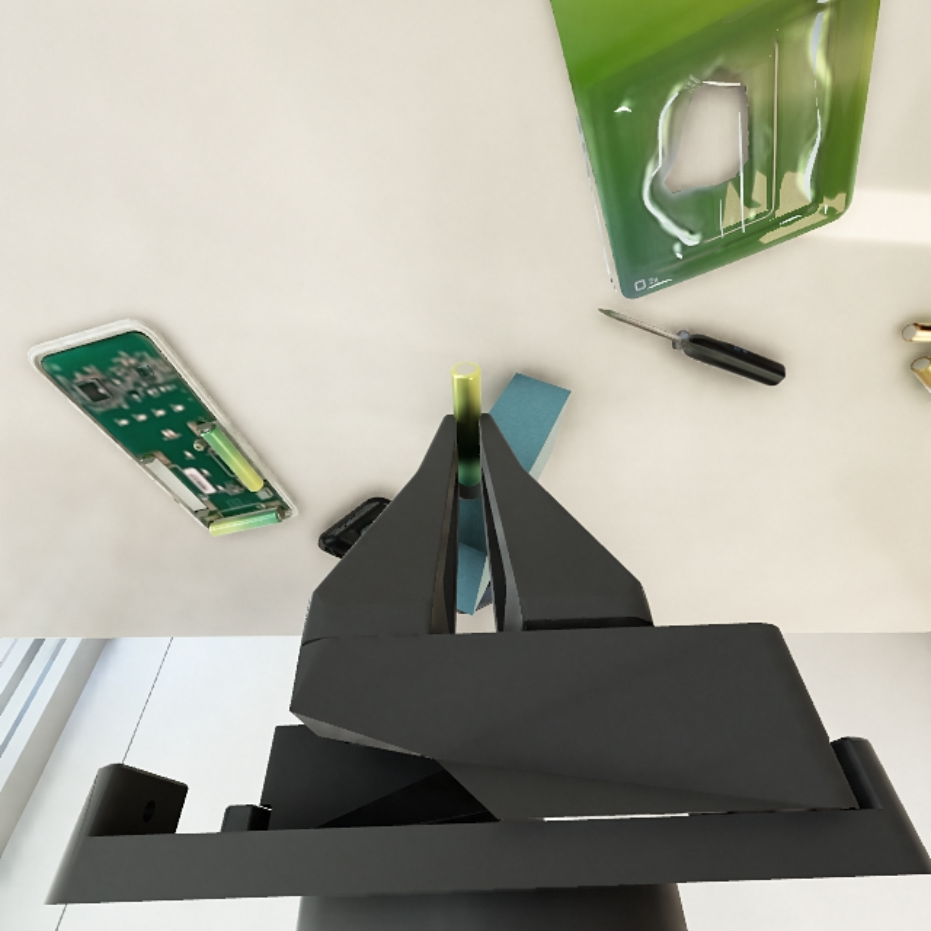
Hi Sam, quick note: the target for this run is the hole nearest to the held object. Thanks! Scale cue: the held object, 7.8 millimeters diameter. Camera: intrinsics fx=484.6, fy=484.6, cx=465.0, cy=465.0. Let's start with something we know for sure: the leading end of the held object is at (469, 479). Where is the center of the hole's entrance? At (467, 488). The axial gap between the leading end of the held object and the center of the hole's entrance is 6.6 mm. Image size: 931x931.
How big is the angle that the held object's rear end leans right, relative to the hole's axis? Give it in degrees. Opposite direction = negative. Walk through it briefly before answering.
Leading end at (469, 479)
30 mm back along its center line: (467, 404)
If it were straight, that would be at (482, 405)
The difference has a component of 15.0 px left
At about 3.63 px/mm, that's 15.0 / 3.63 = 4.1 mm
Its rear end leans asin(4.1 / 30) = 8° that way, so its leading end points right
Final answer: -8
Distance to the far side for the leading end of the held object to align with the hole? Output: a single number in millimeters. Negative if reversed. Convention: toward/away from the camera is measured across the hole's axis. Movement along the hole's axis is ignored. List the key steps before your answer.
Leading end at (469, 479), hole at (467, 488)
Gap along the axis ≈ 6.6 mm
Pushed straight in, it lands at (467, 493)
Its miss has a component of 5.0 px to the near side
Scale that way ≈ 2.24 px/mm
Offset = 5.0 / 2.24 = 2.2 mm
Final answer: +2.2
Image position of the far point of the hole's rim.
(469, 478)
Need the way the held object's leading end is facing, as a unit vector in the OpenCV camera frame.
[0.03, 0.72, 0.70]
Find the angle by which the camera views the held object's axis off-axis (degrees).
44
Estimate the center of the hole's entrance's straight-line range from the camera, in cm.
16.1 cm
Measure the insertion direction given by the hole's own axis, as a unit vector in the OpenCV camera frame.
[-0.11, 0.70, 0.70]
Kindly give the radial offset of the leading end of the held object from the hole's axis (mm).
2.3
